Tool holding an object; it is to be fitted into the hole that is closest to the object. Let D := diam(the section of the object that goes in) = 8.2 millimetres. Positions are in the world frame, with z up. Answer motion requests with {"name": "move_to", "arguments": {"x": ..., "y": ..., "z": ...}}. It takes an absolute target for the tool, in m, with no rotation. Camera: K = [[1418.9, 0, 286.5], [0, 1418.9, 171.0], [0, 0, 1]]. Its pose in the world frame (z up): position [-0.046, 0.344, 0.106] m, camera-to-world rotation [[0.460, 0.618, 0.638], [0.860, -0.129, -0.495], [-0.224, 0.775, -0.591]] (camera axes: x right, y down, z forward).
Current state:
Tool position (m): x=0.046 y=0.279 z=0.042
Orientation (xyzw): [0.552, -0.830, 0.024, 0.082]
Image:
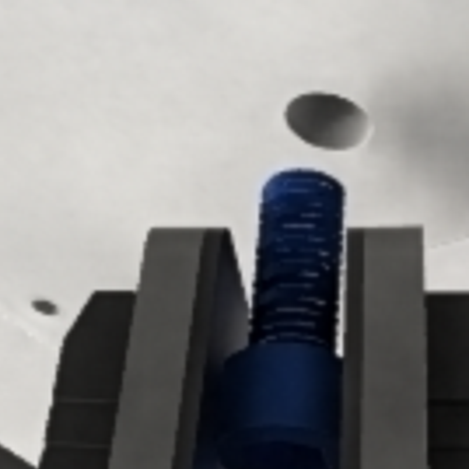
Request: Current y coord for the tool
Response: 0.279
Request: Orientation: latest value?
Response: [0.552, -0.830, 0.024, 0.082]
